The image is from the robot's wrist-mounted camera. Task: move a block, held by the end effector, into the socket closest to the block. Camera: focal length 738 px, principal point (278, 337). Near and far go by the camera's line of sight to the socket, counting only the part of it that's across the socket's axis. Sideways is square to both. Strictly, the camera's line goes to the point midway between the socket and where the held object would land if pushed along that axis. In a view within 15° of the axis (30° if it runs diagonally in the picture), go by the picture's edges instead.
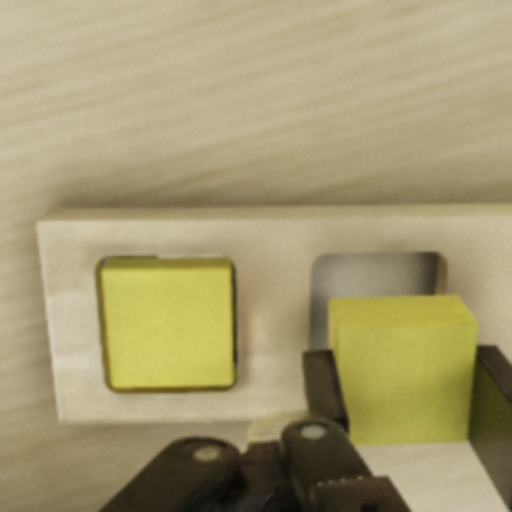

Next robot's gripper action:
Shift the block 5.5 mm towards the camera. Then push it straight in.
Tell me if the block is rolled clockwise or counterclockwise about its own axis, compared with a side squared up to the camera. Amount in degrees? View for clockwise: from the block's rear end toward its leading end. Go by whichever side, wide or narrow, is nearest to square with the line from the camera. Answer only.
Clockwise, 23°
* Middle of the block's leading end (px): (390, 354)
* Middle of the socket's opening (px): (376, 323)
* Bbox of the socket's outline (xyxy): [308, 251, 449, 390]
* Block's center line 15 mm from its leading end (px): (402, 382)
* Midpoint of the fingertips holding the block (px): (396, 384)
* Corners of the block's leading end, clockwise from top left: (327, 297), (458, 292), (449, 407), (327, 411)
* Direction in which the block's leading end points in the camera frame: [-0.04, -0.40, 0.92]
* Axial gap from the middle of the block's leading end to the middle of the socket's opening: 7.8 mm
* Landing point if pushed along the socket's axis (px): (384, 341)
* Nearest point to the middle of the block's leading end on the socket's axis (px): (382, 335)
